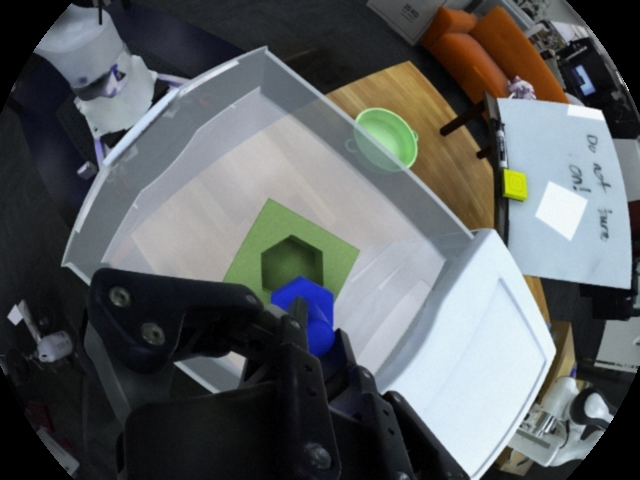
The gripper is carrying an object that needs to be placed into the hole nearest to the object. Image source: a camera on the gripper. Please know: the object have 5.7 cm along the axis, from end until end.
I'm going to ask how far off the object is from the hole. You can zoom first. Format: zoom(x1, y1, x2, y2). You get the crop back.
zoom(210, 220, 420, 430)
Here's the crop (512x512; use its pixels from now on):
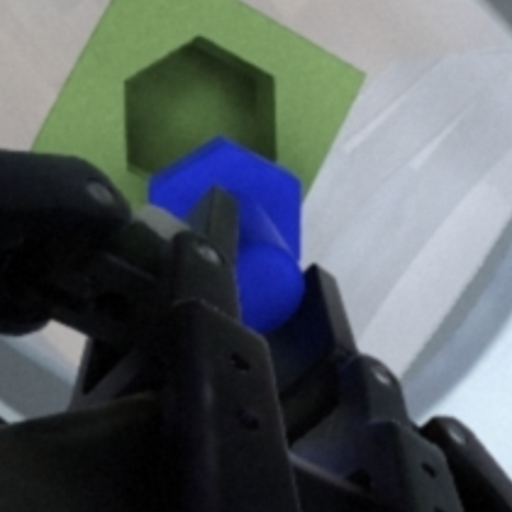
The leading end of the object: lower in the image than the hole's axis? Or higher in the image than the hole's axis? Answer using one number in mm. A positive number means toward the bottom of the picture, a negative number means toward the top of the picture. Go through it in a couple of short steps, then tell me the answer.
Leading end at x=221, y=214, hole at x=201, y=123
Gap along the axis ≈ 4.5 mm
Pushed straight in, it lands at x=219, y=211
Its miss has a component of 88.9 px toward the bottom of the picture
Scale that way ≈ 3.2 px/mm
Offset = 88.9 / 3.2 = 27.8 mm
Answer: +27.8
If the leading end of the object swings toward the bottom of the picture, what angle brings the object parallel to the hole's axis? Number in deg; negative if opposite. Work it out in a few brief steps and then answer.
Leading end at x=221, y=214
50 mm back along its center line: x=250, y=281
If it were straight, that would be at x=260, y=257
The difference has a component of 24.2 px toward the bottom of the picture
At about 4.22 px/mm, that's 24.2 / 4.22 = 5.7 mm
Its back end leans asin(5.7 / 50) = 7° that way, so its leading end points toward the top of the picture
Answer: +7
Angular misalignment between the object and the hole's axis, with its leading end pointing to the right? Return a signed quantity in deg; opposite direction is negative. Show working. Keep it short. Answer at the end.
Leading end at x=221, y=214
50 mm back along its center line: x=250, y=281
If it were straight, that would be at x=260, y=257
The difference has a component of 9.2 px to the left
At about 4.41 px/mm, that's 9.2 / 4.41 = 2.1 mm
Its back end leans asin(2.1 / 50) = 2° that way, so its leading end points to the right
Answer: +2
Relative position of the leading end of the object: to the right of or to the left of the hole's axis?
right
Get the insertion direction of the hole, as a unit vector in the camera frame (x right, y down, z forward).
[-0.25, 0.08, 0.97]
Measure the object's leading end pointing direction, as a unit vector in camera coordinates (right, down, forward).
[-0.20, -0.03, 0.98]
